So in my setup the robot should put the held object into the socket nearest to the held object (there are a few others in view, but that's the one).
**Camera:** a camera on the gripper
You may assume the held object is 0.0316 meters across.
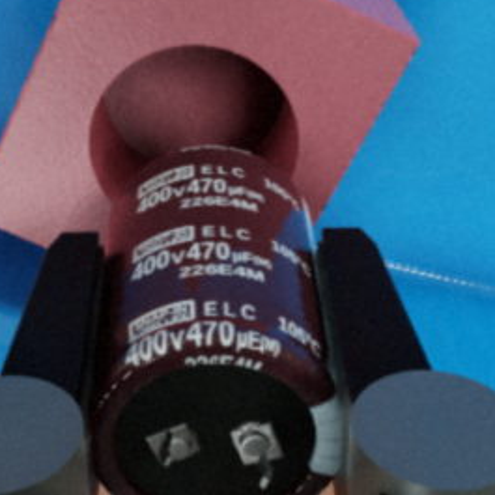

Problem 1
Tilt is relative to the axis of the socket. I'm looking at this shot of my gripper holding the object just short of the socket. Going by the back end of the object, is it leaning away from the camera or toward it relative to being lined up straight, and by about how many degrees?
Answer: Away from the camera, 6°

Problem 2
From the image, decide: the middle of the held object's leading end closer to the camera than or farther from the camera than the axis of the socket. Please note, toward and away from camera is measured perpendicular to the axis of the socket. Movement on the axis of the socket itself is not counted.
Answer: farther

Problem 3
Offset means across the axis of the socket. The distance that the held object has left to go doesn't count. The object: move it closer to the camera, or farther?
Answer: Closer

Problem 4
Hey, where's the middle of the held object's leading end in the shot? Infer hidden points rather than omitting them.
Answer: (209, 231)

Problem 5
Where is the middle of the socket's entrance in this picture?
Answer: (193, 145)

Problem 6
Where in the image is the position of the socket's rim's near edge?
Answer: (192, 44)

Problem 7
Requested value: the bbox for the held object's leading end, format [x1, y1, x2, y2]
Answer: [108, 142, 309, 312]

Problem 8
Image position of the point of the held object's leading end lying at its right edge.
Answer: (310, 230)

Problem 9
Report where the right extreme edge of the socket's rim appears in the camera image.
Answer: (299, 144)

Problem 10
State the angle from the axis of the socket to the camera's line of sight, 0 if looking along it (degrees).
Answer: 23°

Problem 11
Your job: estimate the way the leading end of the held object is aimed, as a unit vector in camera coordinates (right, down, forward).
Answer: [0.02, -0.48, 0.88]

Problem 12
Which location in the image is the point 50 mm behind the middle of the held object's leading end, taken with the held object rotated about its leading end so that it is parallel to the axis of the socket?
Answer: (214, 432)

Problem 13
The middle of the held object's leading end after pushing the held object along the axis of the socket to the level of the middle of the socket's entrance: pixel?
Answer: (209, 221)
